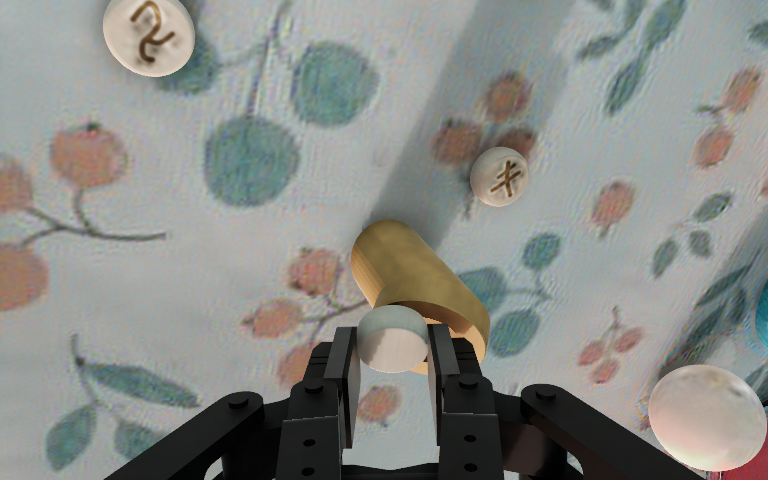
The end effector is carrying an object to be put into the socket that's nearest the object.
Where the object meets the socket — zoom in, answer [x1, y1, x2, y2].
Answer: [230, 180, 490, 440]
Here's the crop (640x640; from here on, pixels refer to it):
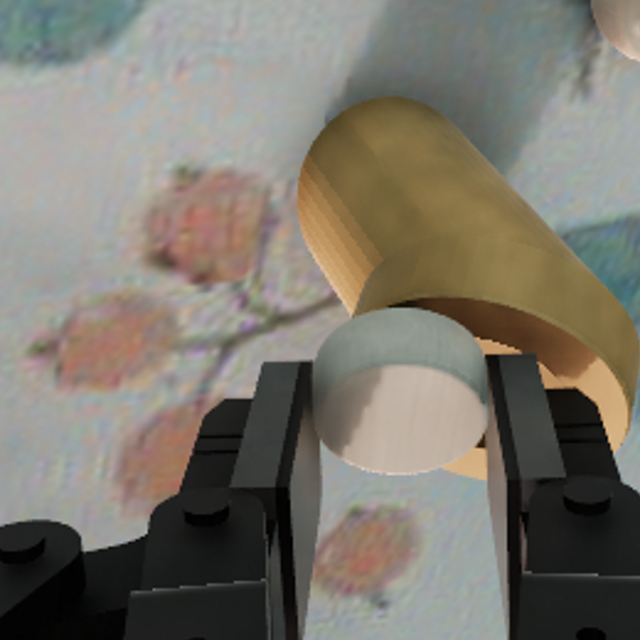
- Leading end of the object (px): (399, 364)
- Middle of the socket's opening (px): (481, 396)
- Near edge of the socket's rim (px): (499, 342)
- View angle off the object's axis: 47°
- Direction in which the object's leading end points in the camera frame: [-0.01, -0.62, 0.78]
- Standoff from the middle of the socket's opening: 6 mm
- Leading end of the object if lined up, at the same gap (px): (472, 427)
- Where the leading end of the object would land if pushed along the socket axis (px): (409, 332)
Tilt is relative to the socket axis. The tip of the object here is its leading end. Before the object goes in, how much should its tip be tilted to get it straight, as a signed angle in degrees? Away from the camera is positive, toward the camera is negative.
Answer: -7°
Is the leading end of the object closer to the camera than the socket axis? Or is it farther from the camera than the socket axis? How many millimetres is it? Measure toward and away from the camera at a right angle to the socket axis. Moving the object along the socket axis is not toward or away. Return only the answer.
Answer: Closer, 9 mm
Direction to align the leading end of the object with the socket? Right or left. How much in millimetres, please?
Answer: Right, 12 mm
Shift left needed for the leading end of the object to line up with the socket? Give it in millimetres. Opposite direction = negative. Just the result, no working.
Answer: -12
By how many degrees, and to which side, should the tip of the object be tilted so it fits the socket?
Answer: 15° to the right
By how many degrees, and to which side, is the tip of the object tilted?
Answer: 15° to the left
